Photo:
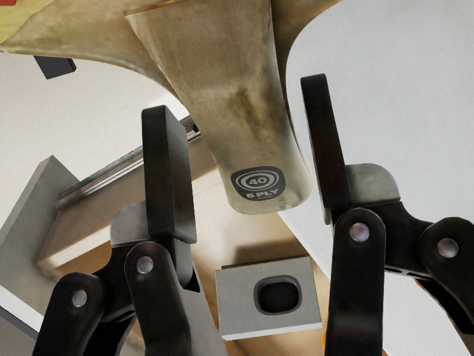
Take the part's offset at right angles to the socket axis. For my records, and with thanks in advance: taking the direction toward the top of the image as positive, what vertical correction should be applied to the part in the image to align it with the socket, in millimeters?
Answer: +16 mm
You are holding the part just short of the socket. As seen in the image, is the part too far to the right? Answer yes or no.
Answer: Yes
